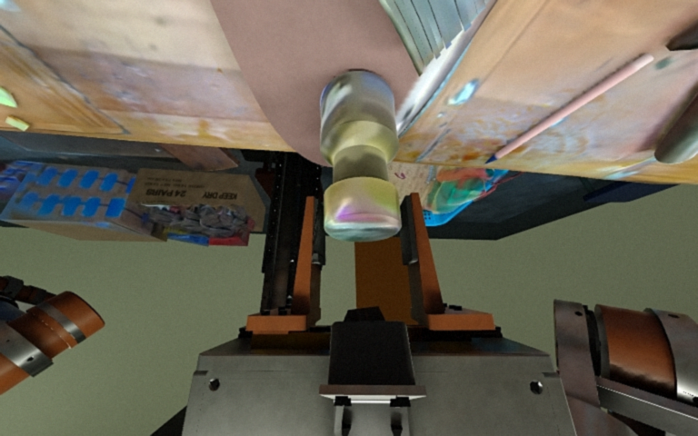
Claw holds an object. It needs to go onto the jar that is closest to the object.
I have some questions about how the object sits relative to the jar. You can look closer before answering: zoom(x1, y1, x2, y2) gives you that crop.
zoom(300, 140, 420, 260)
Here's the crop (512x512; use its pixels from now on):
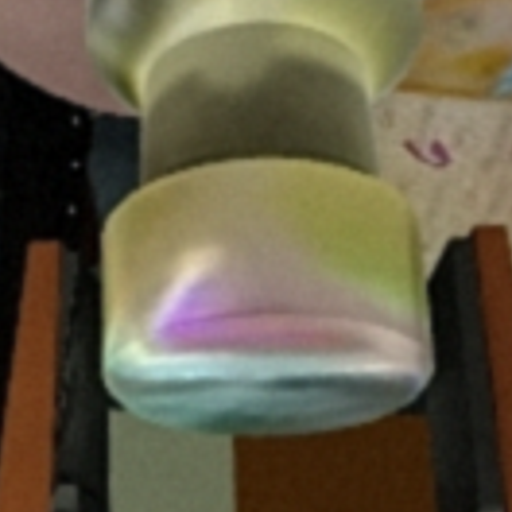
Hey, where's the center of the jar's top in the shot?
(261, 212)
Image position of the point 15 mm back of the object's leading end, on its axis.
(264, 342)
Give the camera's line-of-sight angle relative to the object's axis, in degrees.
63
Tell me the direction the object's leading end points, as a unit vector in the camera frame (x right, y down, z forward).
[-0.01, -0.93, 0.37]
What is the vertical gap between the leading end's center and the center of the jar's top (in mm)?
9.1
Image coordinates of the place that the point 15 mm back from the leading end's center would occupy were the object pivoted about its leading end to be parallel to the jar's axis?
(265, 342)
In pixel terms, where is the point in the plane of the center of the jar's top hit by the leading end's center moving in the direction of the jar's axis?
(258, 195)
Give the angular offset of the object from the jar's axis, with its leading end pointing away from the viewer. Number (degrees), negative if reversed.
0
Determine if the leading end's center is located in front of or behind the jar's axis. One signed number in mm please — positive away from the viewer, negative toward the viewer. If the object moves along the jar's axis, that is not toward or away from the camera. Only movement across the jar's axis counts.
-5.4
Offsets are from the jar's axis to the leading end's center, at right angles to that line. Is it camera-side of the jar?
Yes.
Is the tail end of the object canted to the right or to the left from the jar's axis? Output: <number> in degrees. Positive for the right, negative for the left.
0
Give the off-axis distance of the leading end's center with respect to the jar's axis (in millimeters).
5.4
